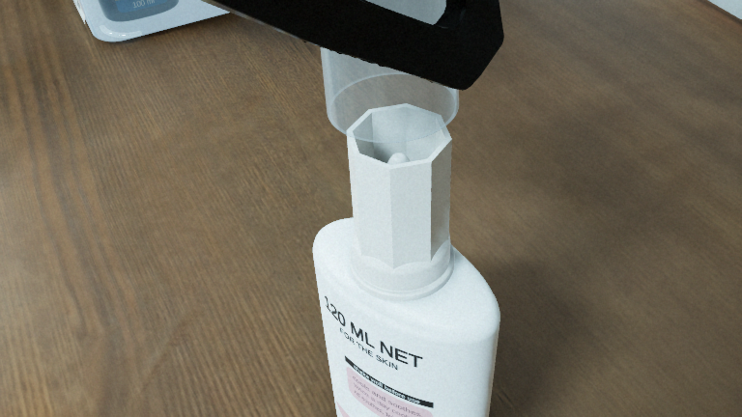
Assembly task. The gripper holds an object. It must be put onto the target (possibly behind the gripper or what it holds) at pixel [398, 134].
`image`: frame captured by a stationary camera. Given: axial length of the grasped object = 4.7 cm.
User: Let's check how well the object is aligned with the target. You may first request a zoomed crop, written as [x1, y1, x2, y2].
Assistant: [240, 0, 500, 260]
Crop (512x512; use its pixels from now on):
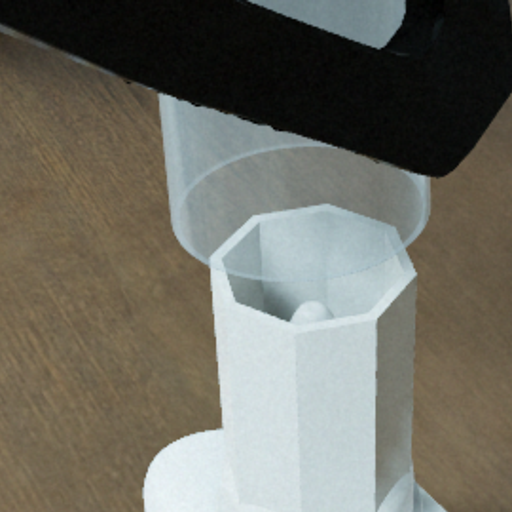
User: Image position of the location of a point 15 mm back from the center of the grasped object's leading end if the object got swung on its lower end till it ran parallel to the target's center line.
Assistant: [297, 102]
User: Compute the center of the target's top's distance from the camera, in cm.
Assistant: 20.0 cm
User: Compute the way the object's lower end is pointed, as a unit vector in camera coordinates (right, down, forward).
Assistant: [0.07, 0.77, 0.63]
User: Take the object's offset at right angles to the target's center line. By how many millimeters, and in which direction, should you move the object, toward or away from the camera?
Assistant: 1 mm toward the camera
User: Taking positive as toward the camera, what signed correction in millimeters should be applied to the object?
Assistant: +1 mm
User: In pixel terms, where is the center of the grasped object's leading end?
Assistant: [300, 208]
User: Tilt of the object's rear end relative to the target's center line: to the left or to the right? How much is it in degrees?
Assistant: 2 degrees left
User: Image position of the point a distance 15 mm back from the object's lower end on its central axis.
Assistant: [293, 98]
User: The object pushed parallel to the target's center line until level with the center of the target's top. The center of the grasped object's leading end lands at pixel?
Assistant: [302, 261]
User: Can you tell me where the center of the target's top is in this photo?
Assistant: [312, 265]
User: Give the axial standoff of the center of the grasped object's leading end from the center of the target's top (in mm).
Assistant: 8
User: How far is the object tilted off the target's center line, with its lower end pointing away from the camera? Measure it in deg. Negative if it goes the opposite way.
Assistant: -4
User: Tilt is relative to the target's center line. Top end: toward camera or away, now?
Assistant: away
